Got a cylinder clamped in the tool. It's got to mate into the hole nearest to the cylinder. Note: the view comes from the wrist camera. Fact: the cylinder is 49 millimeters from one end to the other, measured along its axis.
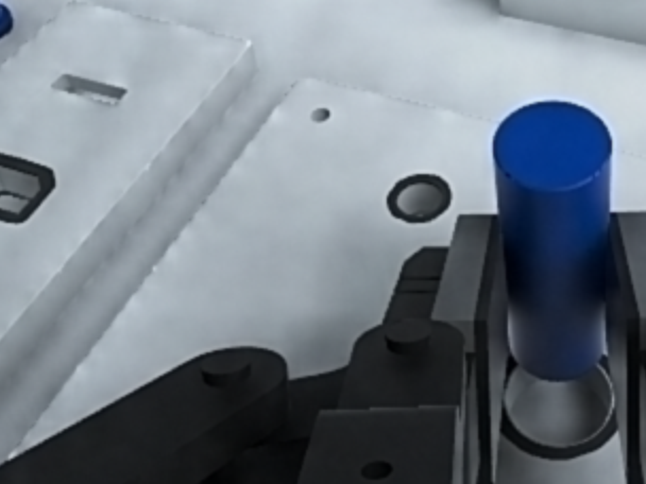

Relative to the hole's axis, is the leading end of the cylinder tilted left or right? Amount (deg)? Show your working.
Leading end at (557, 338)
30 mm back along its center line: (554, 228)
If it were straight, that would be at (557, 218)
The difference has a component of 3.2 px left
At about 6.84 px/mm, that's 3.2 / 6.84 = 0.5 mm
Its tail end leans asin(0.5 / 30) = 1° that way, so its leading end points right
Final answer: right, 1°
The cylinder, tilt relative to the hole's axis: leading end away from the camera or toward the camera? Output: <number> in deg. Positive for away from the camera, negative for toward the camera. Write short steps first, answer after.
Leading end at (557, 338)
30 mm back along its center line: (554, 228)
If it were straight, that would be at (557, 218)
The difference has a component of 9.7 px toward the camera
At about 5.31 px/mm, that's 9.7 / 5.31 = 1.8 mm
Its tail end leans asin(1.8 / 30) = 3° that way, so its leading end points away from the camera
Final answer: 3
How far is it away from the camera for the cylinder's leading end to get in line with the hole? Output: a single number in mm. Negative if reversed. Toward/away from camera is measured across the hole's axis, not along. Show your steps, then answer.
Leading end at (557, 338), hole at (558, 396)
Gap along the axis ≈ 2.6 mm
Pushed straight in, it lands at (557, 347)
Its miss has a component of 48.4 px away from the camera
Scale that way ≈ 5.43 px/mm
Offset = 48.4 / 5.43 = 8.9 mm
Final answer: -8.9
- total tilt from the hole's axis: 4°
